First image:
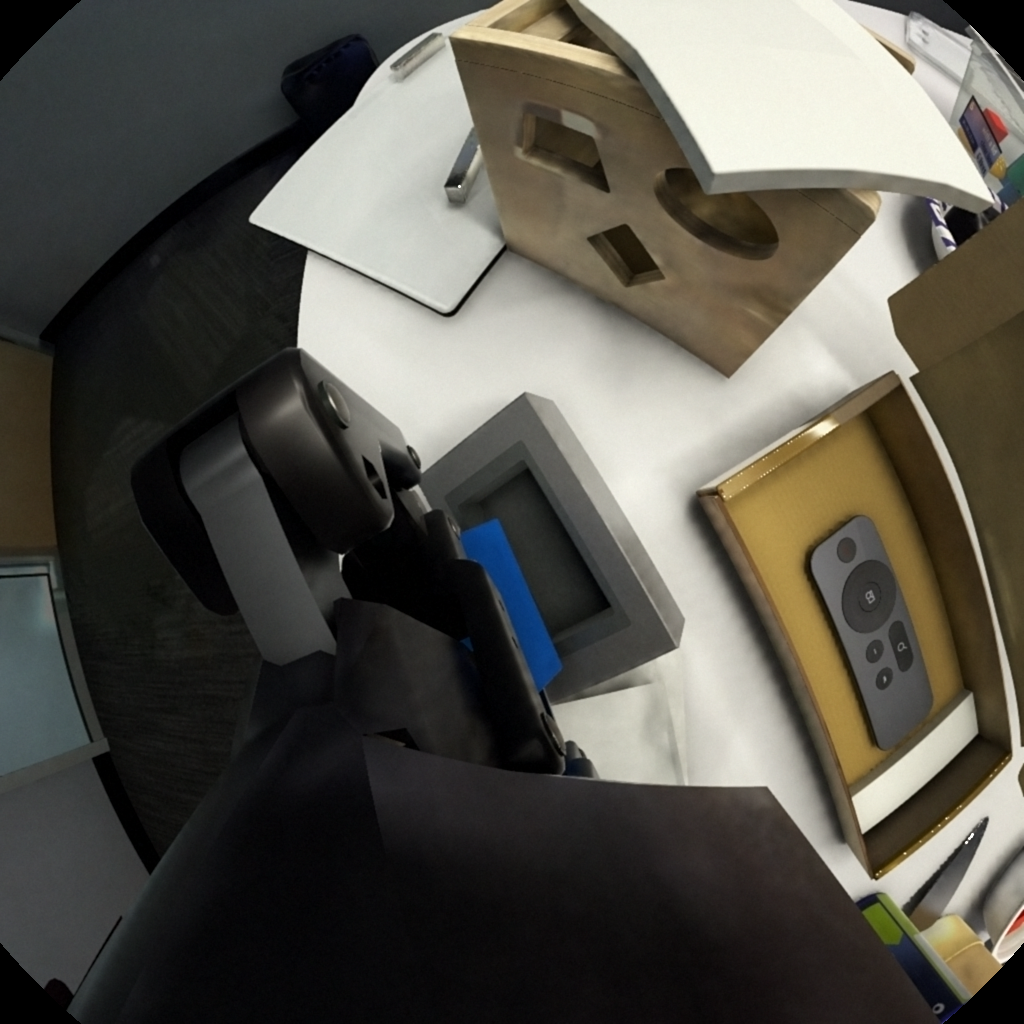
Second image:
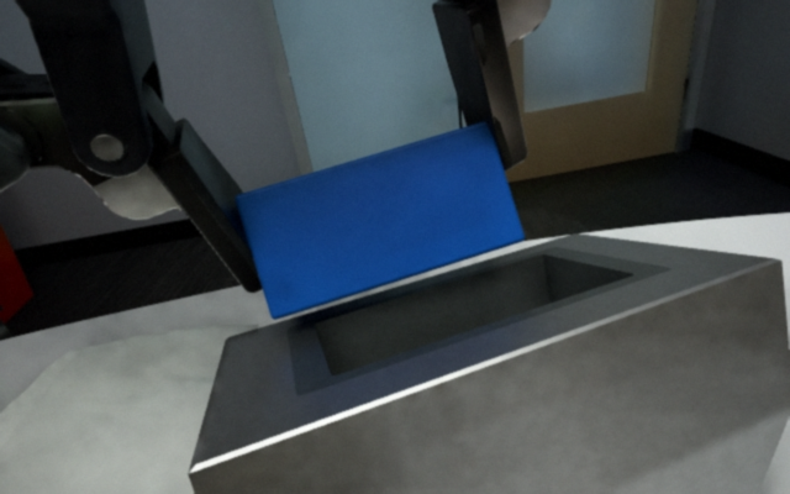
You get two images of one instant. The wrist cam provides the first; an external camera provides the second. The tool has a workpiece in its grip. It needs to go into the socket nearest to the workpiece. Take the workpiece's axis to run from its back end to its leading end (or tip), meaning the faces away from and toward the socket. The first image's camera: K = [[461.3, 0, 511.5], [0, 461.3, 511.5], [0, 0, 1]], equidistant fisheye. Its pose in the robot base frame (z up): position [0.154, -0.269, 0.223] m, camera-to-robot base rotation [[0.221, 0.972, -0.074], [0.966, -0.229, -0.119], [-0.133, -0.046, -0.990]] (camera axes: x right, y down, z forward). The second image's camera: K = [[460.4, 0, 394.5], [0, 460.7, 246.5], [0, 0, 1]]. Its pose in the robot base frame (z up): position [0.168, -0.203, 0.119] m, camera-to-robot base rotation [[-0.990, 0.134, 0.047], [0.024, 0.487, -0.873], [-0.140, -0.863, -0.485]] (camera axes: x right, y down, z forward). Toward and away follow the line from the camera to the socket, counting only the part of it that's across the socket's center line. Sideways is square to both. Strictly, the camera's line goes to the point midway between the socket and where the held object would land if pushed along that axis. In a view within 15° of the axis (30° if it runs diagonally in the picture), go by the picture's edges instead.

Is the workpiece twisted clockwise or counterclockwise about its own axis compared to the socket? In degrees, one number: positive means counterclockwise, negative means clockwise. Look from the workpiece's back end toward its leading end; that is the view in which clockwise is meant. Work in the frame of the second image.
-10
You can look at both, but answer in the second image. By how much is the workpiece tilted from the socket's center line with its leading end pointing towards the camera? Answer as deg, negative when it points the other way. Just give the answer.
10
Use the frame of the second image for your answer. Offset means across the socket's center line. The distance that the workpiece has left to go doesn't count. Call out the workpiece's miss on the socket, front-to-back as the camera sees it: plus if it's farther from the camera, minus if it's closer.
+15 mm
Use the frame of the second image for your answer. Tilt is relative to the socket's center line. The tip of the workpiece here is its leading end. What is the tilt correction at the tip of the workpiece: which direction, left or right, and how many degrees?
Left, 5°
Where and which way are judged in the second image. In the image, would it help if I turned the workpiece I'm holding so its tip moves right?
No
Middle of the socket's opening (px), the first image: (532, 557)
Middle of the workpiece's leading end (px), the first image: (502, 602)
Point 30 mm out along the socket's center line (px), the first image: (495, 578)
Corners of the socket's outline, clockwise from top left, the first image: (456, 506), (523, 458), (615, 613), (540, 650)
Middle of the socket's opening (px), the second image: (461, 301)
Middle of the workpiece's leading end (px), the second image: (397, 277)
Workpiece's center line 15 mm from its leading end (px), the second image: (379, 220)
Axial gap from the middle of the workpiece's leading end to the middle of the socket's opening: 5 mm
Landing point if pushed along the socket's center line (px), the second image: (402, 295)
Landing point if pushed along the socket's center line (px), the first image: (507, 599)
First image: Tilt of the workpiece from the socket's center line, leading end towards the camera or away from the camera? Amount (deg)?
11° towards
